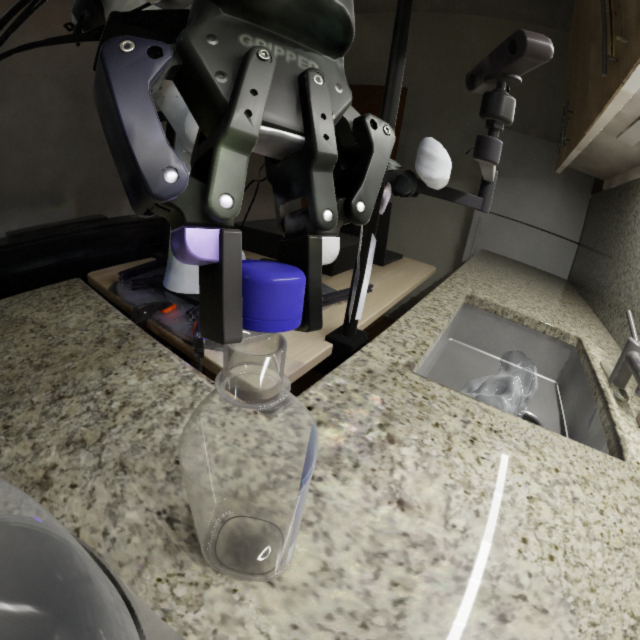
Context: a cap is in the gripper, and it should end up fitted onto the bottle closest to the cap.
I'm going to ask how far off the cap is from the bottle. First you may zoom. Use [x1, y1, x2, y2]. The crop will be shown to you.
[170, 240, 340, 410]
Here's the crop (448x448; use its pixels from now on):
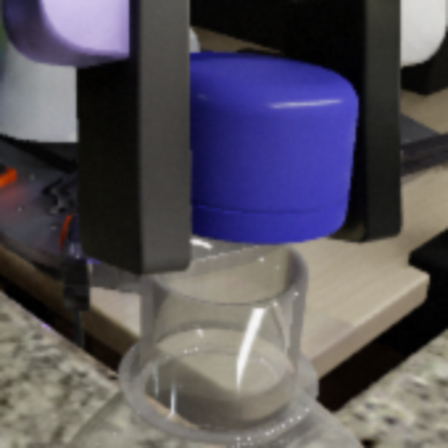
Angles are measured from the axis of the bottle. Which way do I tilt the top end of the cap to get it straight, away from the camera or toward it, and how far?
Toward the camera, 7 degrees
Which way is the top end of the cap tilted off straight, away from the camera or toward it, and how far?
Away from the camera, 7 degrees
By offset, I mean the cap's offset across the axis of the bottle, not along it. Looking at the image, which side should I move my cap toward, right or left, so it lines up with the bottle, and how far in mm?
Left, 2 mm
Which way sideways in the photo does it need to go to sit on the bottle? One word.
left
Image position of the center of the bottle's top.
(225, 264)
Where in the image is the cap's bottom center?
(240, 205)
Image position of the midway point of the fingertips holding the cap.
(244, 251)
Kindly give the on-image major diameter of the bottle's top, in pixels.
166 px
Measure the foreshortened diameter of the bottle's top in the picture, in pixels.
83 px
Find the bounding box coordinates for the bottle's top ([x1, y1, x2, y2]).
[142, 225, 307, 309]
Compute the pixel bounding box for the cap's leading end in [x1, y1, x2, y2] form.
[136, 173, 344, 245]
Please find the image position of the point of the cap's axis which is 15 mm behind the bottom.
(252, 102)
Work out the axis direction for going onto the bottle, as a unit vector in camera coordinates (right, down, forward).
[-0.15, 0.89, 0.42]
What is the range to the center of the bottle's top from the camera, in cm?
13.0 cm
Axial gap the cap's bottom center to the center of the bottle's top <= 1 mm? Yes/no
No
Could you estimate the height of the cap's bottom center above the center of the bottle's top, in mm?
11 mm
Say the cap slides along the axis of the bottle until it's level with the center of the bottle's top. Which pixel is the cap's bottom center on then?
(235, 270)
